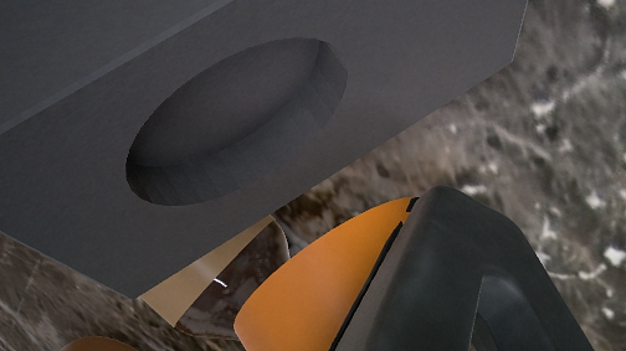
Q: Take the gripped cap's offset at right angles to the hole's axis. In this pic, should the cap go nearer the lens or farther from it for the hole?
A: Nearer

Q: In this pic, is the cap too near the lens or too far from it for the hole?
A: Too far
